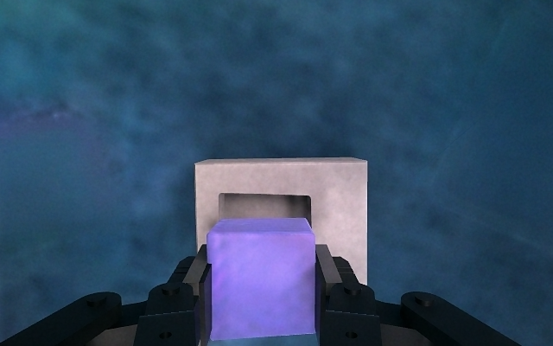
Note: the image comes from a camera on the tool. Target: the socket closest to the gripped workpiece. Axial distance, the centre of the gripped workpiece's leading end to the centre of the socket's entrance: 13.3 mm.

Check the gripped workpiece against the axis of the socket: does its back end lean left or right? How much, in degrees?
0 degrees
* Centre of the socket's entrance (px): (265, 237)
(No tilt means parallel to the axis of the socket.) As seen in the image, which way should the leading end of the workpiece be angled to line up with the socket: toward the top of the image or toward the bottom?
top
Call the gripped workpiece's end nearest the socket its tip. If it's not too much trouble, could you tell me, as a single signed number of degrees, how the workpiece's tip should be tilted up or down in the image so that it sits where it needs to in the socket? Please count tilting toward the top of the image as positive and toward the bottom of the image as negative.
+2°
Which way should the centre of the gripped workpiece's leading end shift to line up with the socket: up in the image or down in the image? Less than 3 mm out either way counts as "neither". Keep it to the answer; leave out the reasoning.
Up
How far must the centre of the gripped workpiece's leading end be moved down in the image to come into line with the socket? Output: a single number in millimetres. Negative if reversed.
-6
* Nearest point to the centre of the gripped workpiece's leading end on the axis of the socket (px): (264, 245)
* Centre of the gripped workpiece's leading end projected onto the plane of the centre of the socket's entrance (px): (265, 249)
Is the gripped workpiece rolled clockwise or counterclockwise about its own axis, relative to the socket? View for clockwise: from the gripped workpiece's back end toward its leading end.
Counterclockwise
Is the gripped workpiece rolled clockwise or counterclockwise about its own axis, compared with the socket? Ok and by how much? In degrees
2 degrees counterclockwise
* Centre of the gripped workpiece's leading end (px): (264, 258)
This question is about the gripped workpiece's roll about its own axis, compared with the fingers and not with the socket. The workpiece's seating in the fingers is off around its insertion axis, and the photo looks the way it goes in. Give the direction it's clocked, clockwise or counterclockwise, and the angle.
counterclockwise, 3°
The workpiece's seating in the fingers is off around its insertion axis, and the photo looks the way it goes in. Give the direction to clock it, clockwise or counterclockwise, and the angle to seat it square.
clockwise, 3°
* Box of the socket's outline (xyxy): [216, 192, 312, 283]
